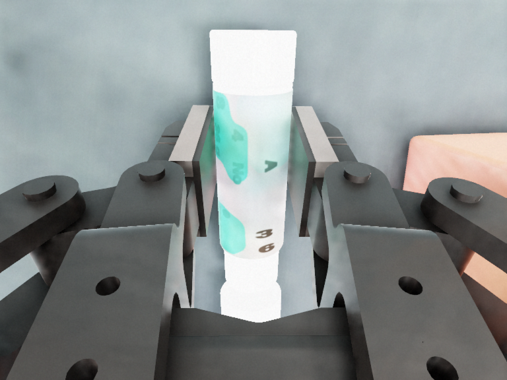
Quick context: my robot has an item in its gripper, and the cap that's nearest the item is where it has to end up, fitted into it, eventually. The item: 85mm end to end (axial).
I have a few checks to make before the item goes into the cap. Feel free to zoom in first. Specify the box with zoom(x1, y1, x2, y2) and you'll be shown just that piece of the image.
zoom(130, 50, 400, 320)
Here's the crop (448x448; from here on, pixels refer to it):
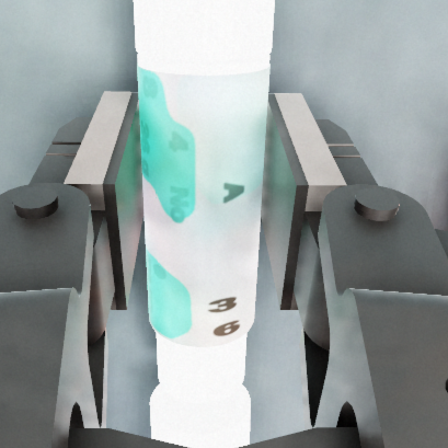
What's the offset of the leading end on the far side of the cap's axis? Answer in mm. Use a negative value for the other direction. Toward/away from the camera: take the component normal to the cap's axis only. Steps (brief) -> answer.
Leading end at [201, 372], cap at [200, 399]
Gap along the axis ≈ 5.8 mm
Pushed straight in, it lands at [201, 393]
Its miss has a component of 6.0 px away from the camera
Scale that way ≈ 2.67 px/mm
Offset = 6.0 / 2.67 = 2.2 mm
Answer: 2.2
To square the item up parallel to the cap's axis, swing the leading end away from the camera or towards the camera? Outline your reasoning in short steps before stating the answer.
If it were straight, the item would be seen about 55° from end-on
It's seen about 48° from end-on
Its back end leans 55 - 48 = 7° towards the camera, so its leading end points away from the camera
Answer: Towards
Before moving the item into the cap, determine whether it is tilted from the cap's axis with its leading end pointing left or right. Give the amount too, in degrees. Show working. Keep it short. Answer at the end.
Leading end at [201, 372]
50 mm back along its center line: [202, 170]
If it were straight, that would be at [198, 162]
The difference has a component of 4.3 px right
At about 5.08 px/mm, that's 4.3 / 5.08 = 0.8 mm
Its back end leans asin(0.8 / 50) = 1° that way, so its leading end points left
Answer: Left, 1°
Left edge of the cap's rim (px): [156, 399]
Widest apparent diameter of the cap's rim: 87 px
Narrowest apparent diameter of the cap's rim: 56 px
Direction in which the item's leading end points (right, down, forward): [-0.01, 0.89, 0.45]
